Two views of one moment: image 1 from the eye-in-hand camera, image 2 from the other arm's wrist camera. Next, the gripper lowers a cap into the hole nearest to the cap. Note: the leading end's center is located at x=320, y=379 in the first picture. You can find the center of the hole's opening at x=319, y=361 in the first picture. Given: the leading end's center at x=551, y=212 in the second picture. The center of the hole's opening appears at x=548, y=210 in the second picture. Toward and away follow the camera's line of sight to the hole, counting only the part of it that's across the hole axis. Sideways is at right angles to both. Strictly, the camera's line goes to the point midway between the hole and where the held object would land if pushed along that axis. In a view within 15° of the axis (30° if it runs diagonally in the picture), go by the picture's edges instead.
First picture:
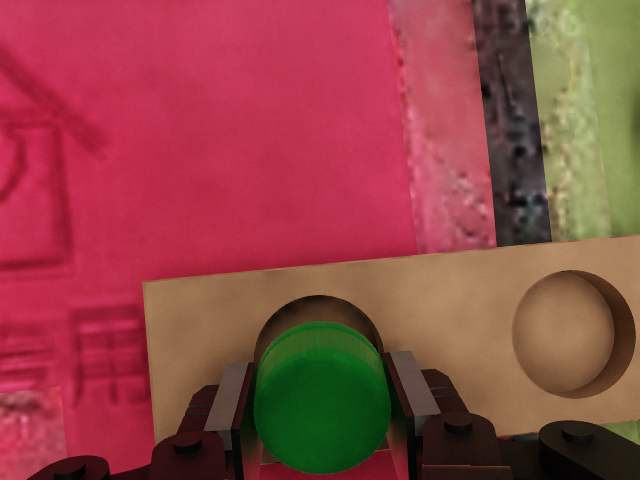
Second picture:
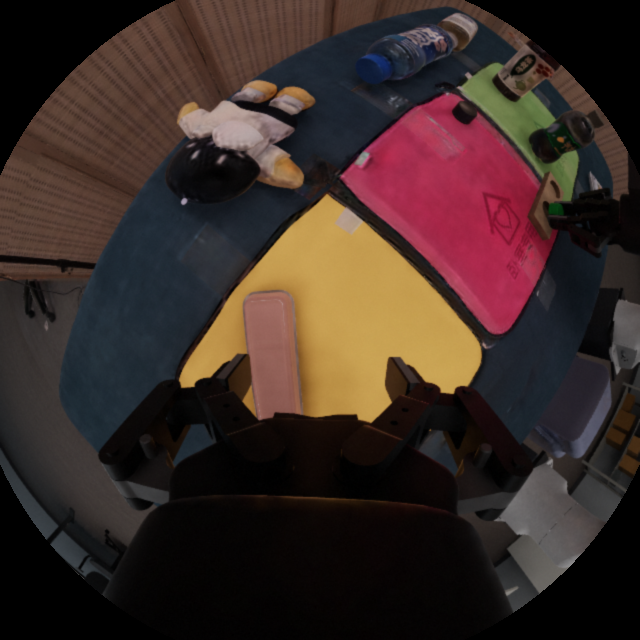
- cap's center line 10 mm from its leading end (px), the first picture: x=322, y=399
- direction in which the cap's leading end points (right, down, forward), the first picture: [-0.02, -0.25, 0.97]
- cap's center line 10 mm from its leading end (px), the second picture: x=557, y=212
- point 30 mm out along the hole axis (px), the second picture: x=562, y=206
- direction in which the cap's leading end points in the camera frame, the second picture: [-0.23, -0.35, 0.91]
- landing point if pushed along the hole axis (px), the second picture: x=549, y=212
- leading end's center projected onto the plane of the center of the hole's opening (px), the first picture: x=319, y=376
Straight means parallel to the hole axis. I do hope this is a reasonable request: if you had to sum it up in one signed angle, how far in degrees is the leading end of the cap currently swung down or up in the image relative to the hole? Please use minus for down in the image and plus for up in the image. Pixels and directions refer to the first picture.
+18°
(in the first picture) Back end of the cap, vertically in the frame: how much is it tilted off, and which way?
18°, down
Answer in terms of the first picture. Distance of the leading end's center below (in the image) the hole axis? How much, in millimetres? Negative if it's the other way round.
3.8
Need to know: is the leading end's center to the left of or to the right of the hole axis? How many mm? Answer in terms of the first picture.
0.1 mm left
